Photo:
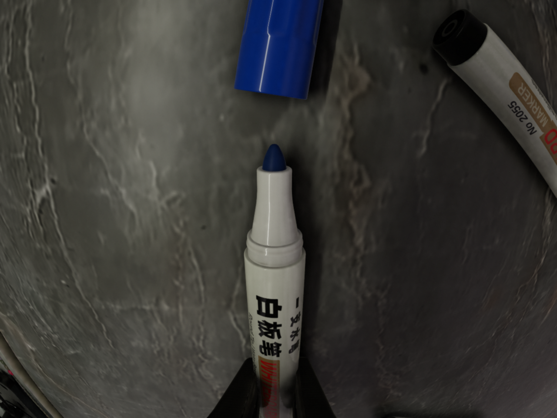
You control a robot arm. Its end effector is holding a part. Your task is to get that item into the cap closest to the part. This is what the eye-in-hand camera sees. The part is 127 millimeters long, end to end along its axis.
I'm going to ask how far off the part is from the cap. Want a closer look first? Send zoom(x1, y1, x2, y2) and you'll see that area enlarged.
zoom(110, 40, 380, 310)
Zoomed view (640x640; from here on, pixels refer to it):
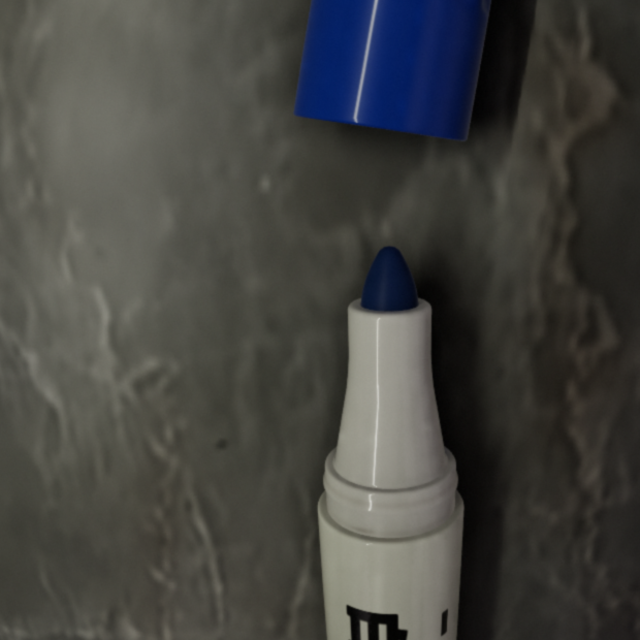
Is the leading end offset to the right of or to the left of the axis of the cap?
Right
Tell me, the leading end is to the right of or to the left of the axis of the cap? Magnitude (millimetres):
Right, 2 mm
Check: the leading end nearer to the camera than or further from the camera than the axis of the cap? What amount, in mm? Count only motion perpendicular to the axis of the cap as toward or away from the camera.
Can't tell exactly from this view: probably between 13 mm nearer and 1 mm further. A closer look or another angle would help.
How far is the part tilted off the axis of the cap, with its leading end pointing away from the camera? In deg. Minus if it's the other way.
+1
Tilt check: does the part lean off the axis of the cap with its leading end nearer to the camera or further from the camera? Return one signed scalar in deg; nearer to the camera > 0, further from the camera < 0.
-1
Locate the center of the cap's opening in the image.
[380, 127]
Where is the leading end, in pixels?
[389, 246]
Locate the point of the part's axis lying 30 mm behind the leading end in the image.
[391, 556]
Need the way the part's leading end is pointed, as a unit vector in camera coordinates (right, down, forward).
[0.00, -0.92, -0.39]
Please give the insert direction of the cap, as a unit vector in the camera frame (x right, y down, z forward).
[0.16, -0.90, -0.40]
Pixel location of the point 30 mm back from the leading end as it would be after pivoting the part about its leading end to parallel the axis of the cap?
[342, 549]
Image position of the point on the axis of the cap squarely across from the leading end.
[363, 237]
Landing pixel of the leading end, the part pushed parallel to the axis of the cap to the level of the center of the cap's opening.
[408, 131]
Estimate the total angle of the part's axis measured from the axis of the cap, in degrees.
9°
